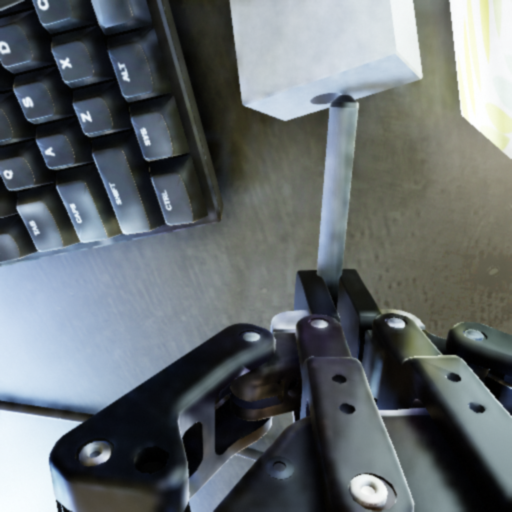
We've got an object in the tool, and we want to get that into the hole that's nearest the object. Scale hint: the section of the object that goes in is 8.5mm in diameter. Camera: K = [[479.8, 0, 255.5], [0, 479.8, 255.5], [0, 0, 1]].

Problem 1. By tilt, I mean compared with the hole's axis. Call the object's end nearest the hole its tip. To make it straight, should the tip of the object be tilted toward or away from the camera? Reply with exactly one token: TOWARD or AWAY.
AWAY

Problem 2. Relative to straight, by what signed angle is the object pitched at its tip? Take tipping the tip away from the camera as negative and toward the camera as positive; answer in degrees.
+19.3°

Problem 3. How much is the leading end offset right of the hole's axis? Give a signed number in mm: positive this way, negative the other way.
5.7

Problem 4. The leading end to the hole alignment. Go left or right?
Left

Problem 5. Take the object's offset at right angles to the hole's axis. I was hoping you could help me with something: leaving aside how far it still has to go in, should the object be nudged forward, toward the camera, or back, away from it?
back

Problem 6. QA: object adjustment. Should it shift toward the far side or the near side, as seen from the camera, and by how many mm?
Far side, 5.5 mm

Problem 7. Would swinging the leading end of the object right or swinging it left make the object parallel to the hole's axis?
Left

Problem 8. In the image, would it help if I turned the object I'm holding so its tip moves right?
No

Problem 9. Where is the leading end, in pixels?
(345,94)

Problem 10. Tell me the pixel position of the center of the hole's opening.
(326,98)

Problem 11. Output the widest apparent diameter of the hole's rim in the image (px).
33

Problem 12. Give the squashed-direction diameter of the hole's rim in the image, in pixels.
10

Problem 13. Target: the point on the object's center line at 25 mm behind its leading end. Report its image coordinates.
(337,177)

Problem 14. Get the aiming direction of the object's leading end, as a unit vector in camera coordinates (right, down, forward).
[0.03, -0.94, -0.34]

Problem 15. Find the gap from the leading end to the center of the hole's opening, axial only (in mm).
1.4

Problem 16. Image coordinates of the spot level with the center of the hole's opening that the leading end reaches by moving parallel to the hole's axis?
(344,89)

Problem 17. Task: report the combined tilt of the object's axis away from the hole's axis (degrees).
22.7
